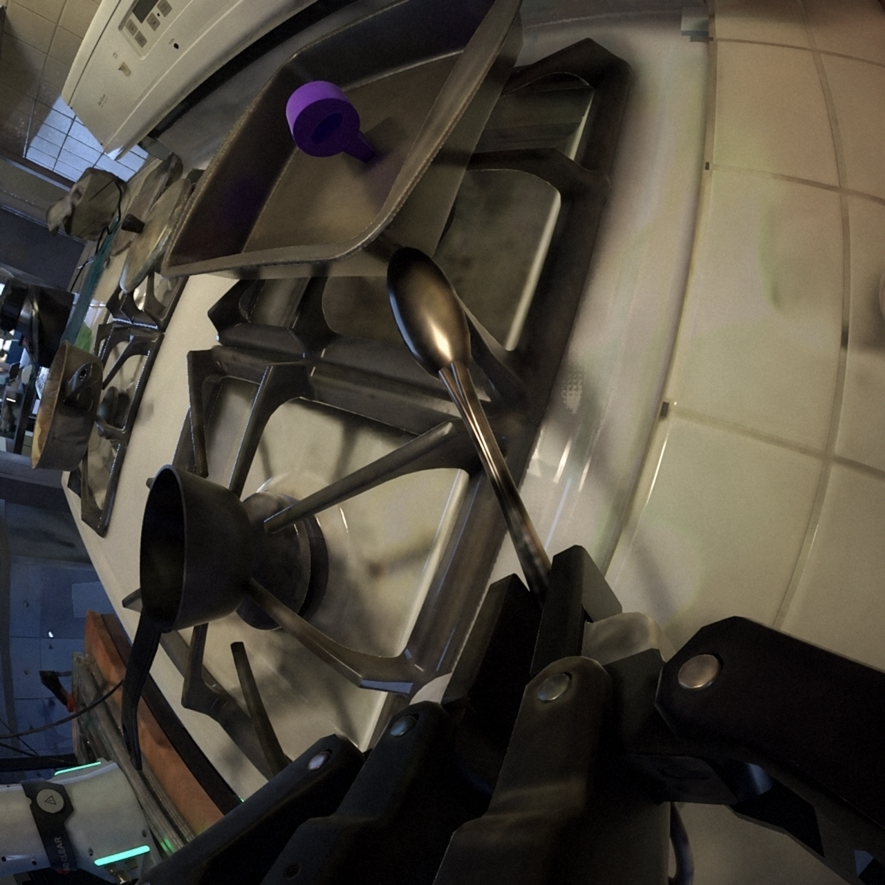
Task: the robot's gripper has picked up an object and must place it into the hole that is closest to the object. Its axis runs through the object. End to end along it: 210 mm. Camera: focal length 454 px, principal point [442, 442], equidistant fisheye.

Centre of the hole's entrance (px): [326, 128]
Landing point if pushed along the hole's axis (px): [332, 126]
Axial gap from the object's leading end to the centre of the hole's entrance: 124.3 mm
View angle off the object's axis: 40.7°
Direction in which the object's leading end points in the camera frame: [-0.35, -0.84, 0.42]
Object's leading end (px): [396, 251]
